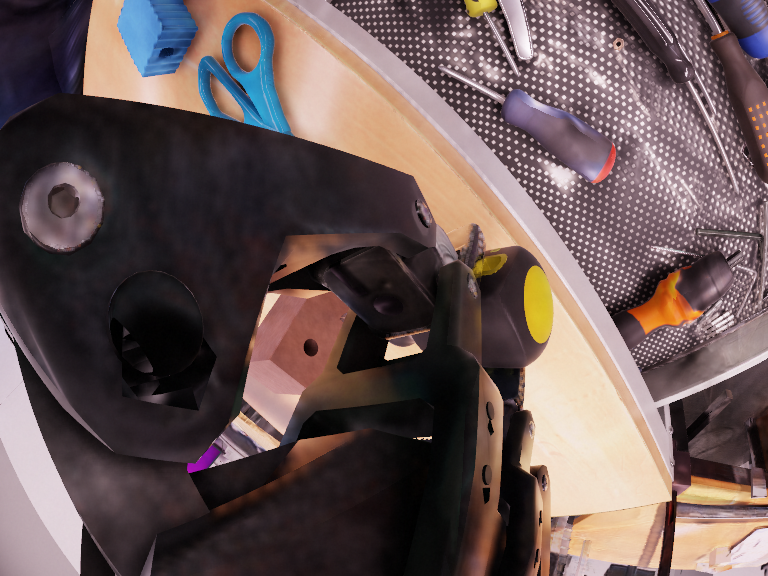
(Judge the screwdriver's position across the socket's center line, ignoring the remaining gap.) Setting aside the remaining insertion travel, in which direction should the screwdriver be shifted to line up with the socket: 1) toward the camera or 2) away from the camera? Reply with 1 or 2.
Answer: 1
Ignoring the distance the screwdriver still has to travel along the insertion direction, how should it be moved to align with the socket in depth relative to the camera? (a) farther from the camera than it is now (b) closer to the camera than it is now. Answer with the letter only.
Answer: b
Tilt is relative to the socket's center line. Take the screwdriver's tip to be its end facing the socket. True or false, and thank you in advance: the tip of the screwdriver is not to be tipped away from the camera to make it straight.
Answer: True
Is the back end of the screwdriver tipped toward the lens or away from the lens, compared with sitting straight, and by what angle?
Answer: Toward the lens, 8°
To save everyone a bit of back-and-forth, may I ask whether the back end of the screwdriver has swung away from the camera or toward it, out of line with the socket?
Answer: Toward
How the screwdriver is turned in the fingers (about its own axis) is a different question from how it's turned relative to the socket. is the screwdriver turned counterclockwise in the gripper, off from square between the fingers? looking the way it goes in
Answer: yes
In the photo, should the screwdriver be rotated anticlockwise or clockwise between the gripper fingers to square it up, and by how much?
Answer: It should be rotated 12° clockwise between the fingers.
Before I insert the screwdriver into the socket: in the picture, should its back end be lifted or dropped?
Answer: Lifted
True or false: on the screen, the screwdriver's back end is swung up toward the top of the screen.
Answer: False
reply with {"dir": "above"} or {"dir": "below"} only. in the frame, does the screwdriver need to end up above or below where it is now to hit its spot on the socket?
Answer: {"dir": "below"}
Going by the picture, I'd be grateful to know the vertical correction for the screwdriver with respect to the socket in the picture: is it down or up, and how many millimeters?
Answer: Down, 10.2 mm
